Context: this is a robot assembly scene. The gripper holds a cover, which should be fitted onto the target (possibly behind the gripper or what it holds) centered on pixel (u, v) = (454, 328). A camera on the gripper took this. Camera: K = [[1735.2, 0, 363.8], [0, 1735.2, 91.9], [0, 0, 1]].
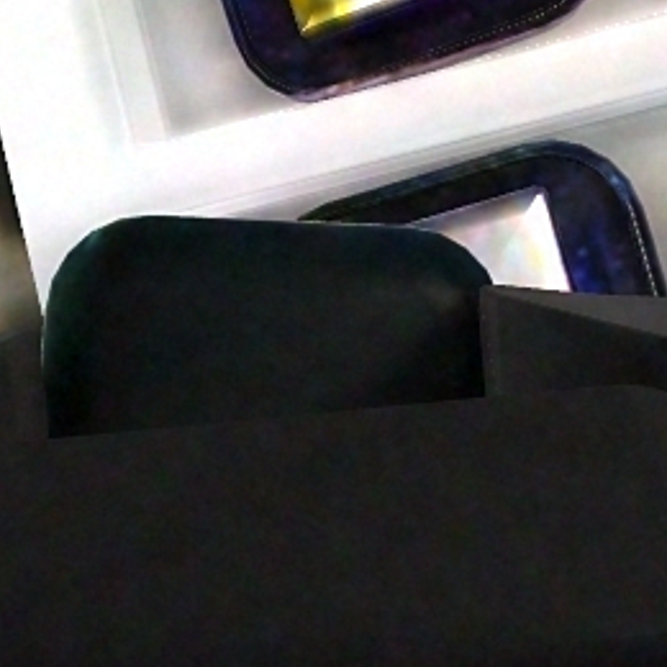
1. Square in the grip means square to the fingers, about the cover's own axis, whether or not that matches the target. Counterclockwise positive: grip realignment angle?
+7.8°
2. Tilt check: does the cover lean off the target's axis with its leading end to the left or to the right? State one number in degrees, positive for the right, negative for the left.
-12.4
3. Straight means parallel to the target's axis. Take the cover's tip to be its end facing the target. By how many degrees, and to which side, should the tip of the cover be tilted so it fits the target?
12.4° to the right
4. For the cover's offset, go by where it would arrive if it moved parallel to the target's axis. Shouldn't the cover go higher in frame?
Yes
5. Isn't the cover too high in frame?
No
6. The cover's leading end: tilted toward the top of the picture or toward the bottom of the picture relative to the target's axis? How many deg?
5.4° down
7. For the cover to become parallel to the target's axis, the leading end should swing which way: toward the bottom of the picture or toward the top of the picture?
Up
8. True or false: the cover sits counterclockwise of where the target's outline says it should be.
False.
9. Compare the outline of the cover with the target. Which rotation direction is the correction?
Counterclockwise
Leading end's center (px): (270, 413)
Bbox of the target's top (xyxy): [306, 182, 609, 473]
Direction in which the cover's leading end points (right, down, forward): [-0.02, 0.15, 0.99]
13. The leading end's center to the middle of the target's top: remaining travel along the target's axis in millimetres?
Hard to tell from nearly end-on: probably 29 to 50 mm. A look from the side would help.
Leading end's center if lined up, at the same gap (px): (407, 355)
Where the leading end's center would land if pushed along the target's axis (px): (338, 378)
